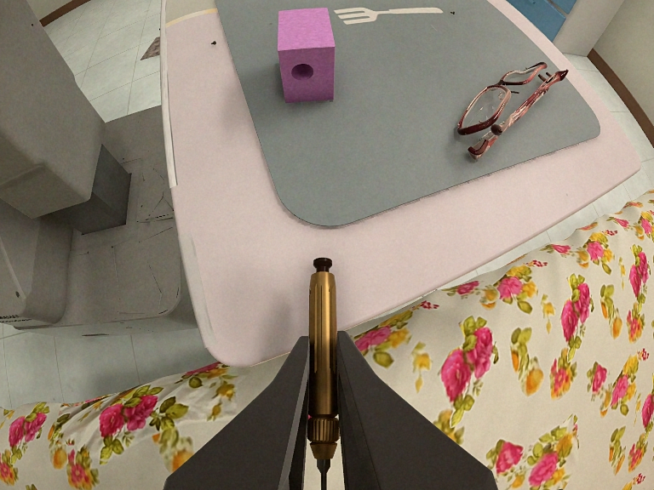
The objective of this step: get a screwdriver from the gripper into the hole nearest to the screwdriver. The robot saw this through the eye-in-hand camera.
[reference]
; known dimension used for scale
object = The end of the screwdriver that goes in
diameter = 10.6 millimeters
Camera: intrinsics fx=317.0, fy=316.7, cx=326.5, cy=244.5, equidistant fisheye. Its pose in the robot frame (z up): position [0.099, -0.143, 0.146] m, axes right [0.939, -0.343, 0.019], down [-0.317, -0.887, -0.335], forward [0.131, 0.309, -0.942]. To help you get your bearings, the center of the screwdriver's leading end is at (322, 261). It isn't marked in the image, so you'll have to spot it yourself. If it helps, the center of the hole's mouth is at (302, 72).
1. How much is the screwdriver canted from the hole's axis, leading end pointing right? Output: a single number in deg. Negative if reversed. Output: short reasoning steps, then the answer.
Leading end at (322, 261)
50 mm back along its center line: (323, 385)
If it were straight, that would be at (333, 384)
The difference has a component of 10.6 px left
At about 2.7 px/mm, that's 10.6 / 2.7 = 3.9 mm
Its back end leans asin(3.9 / 50) = 4° that way, so its leading end points right
Answer: 4
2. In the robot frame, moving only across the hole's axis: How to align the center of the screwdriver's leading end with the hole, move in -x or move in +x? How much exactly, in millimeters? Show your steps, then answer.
Move right ≈ -2.5 mm, along [0.97, -0.26, 0.02]
Move away from the camera ≈ -5.4 mm, along [0.02, -0.01, -1.00]
x: -2.5 × 0.97 + -5.4 × 0.02 = -2.5 mm
Answer: 2.5 mm -x
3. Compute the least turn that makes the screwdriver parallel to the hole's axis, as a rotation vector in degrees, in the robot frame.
[10, -3, 5]
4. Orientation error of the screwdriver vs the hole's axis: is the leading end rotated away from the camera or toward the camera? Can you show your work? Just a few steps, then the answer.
If it were straight, the screwdriver would be seen about 73° from end-on
It's seen about 63° from end-on
Its back end leans 73 - 63 = 10° toward the camera, so its leading end points away from the camera
Answer: Away
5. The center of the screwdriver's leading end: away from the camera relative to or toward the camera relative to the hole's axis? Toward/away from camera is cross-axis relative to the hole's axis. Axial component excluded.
Away
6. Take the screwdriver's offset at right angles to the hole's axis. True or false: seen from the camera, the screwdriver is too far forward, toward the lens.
False
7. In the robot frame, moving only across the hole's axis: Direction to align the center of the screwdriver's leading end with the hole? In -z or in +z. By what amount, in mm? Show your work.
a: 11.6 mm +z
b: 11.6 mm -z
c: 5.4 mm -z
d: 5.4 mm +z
Move right ≈ -2.5 mm, along [0.97, -0.26, 0.02]
Move away from the camera ≈ -5.4 mm, along [0.02, -0.01, -1.00]
z: -2.5 × 0.02 + -5.4 × -1.0 = 5.4 mm
Answer: d
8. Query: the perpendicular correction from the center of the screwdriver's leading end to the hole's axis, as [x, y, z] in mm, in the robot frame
[-2.5, 0.7, 5.3]
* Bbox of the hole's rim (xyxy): [291, 63, 313, 80]
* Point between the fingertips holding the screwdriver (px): (323, 346)
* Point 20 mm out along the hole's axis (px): (304, 95)
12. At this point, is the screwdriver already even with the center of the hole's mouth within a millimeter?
No
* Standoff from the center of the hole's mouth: 110.3 mm
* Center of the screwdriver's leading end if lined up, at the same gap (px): (316, 257)
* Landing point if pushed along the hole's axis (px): (307, 78)
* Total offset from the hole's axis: 5.9 mm
